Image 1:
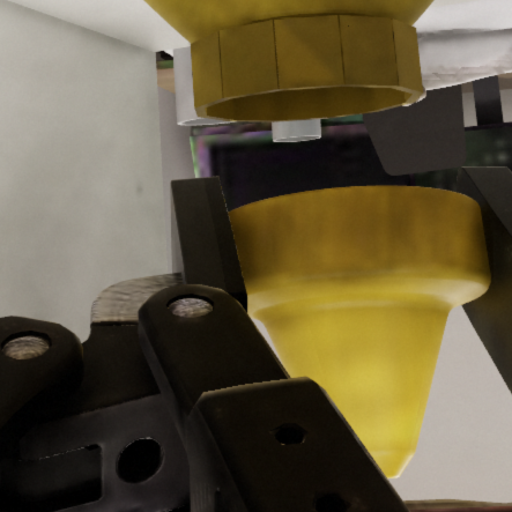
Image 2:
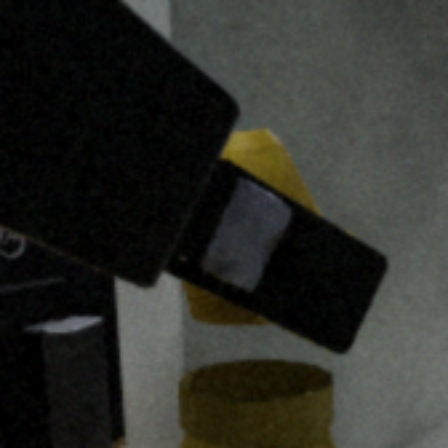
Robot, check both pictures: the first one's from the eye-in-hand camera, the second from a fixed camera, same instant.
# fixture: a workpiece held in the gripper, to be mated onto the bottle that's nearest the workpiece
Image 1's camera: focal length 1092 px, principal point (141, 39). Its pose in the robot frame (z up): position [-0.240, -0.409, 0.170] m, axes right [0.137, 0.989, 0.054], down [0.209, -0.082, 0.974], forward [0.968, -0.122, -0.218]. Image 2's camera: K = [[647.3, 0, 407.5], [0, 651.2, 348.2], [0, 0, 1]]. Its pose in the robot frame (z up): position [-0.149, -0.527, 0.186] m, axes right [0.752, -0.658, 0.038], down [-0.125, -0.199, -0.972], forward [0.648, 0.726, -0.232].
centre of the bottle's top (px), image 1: (306, 105)
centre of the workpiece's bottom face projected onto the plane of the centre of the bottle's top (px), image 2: (280, 368)
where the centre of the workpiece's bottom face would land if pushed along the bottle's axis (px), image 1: (334, 111)
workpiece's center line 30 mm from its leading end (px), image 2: (255, 157)

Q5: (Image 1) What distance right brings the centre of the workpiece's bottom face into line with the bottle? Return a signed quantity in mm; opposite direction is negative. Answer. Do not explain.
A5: -4

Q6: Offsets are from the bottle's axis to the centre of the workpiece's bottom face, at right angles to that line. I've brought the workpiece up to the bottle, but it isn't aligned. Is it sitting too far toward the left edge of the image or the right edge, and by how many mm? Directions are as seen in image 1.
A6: The right edge, 4 mm
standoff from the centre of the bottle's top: 16 mm
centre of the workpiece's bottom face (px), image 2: (279, 298)
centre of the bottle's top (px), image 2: (258, 377)
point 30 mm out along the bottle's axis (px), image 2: (256, 236)
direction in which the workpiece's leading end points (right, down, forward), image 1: [-0.03, -0.92, 0.39]
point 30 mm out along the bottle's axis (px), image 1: (325, 321)

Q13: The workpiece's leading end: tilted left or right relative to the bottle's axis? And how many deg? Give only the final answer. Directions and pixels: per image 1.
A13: left, 1°

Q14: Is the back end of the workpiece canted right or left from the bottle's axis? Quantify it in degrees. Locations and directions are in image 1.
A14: right, 1°
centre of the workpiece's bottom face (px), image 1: (344, 219)

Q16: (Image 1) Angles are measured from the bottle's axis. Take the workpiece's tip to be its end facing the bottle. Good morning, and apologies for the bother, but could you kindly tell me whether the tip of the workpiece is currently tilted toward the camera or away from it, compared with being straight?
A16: Away
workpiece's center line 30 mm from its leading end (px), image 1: (367, 437)

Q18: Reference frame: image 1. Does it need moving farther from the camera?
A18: No.

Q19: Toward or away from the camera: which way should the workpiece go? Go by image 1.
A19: Toward the camera

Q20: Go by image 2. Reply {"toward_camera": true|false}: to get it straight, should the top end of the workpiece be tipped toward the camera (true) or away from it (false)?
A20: {"toward_camera": false}

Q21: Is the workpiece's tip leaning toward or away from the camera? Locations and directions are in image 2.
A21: It's leaning away from the camera.

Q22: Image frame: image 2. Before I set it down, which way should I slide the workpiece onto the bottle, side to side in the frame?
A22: Left

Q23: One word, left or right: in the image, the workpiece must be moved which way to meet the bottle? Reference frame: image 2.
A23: left
